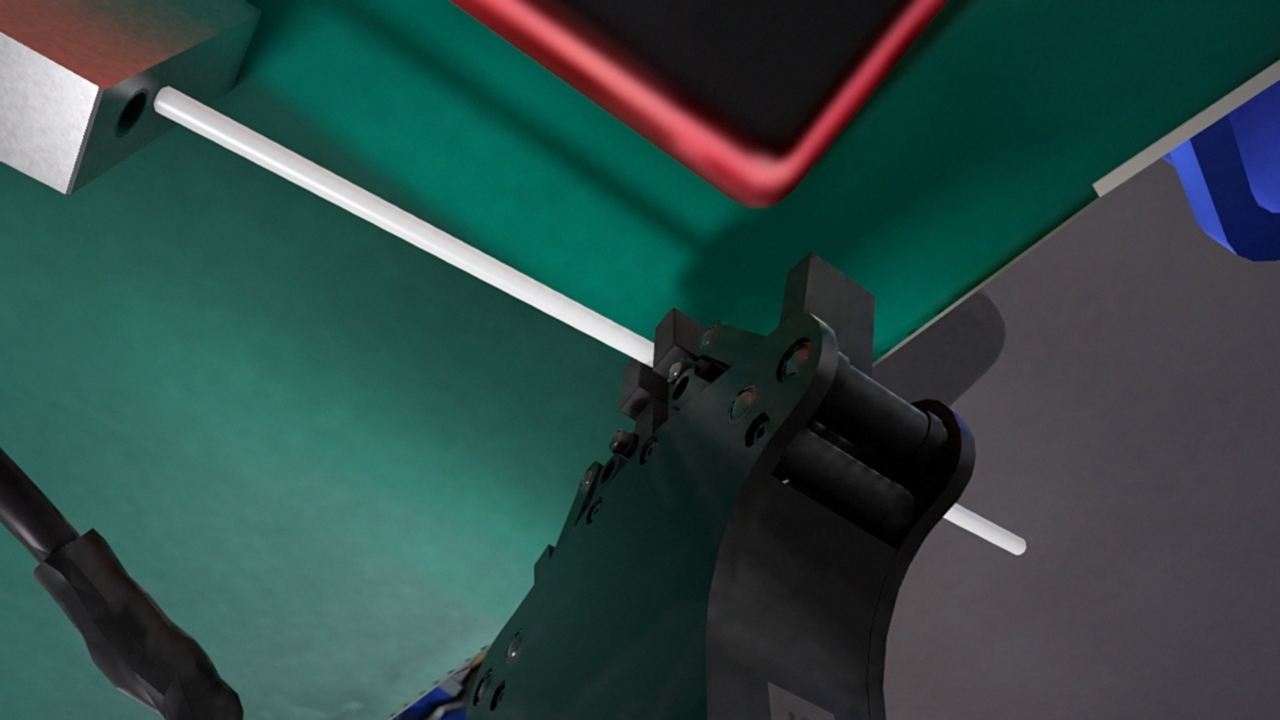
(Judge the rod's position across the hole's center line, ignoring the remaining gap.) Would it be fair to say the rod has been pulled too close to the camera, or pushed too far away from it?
pushed
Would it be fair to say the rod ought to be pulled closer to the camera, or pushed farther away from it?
pulled
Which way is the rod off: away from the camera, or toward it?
away
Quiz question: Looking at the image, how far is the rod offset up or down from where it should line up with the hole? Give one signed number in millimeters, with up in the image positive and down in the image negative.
+4.3 mm
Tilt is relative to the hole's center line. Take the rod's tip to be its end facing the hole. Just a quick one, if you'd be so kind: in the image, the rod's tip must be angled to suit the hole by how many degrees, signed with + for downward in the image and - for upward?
-3°
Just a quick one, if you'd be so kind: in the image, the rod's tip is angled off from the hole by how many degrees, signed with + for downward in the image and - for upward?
+3°
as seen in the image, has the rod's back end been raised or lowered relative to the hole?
it's been raised.
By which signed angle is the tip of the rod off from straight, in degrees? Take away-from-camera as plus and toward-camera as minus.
-3°
